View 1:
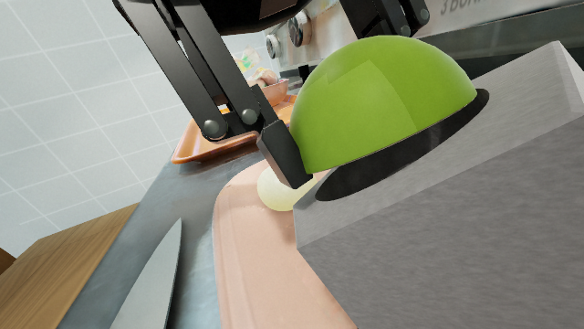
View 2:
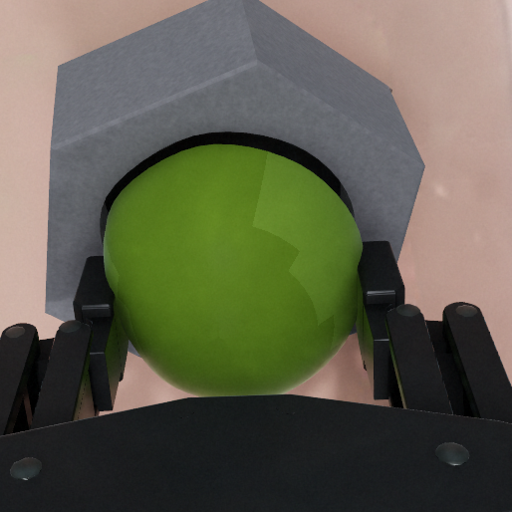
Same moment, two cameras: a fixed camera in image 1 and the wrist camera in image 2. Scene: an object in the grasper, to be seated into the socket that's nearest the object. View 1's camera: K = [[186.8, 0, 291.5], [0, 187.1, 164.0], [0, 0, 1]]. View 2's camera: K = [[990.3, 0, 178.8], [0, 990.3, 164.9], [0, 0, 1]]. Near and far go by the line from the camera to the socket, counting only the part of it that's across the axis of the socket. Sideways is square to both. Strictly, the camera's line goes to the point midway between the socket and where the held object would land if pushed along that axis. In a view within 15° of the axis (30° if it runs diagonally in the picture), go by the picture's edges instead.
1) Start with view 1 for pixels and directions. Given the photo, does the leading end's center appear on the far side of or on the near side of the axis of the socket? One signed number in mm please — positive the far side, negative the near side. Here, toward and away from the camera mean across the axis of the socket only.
0.1
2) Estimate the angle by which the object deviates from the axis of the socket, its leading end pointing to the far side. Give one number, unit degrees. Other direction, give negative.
1
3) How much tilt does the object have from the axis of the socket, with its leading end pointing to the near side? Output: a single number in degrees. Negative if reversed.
-1
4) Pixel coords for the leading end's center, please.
[368, 137]
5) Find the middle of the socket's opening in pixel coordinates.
[380, 149]
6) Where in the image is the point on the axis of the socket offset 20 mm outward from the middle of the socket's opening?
[344, 103]
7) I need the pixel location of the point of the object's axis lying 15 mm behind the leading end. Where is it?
[349, 97]
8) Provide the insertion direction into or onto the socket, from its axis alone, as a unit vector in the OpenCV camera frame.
[0.61, 0.79, -0.01]
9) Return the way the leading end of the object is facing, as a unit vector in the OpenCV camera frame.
[0.47, 0.88, 0.08]
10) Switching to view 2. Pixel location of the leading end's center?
[233, 263]
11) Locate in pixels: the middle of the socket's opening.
[227, 244]
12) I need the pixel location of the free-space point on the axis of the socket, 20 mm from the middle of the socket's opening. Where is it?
[237, 308]
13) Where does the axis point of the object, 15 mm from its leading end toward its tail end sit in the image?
[228, 306]
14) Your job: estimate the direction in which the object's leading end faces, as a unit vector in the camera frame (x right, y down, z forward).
[0.11, -0.47, 0.88]
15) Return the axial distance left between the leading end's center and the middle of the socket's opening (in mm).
5.9
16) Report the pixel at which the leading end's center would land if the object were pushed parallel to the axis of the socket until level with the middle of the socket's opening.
[230, 245]
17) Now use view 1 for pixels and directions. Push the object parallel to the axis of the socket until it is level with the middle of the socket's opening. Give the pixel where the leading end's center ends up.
[378, 151]
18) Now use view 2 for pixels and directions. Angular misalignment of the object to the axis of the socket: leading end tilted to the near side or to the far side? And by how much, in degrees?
8° to the far side
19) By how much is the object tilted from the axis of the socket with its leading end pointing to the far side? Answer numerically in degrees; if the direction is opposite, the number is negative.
8
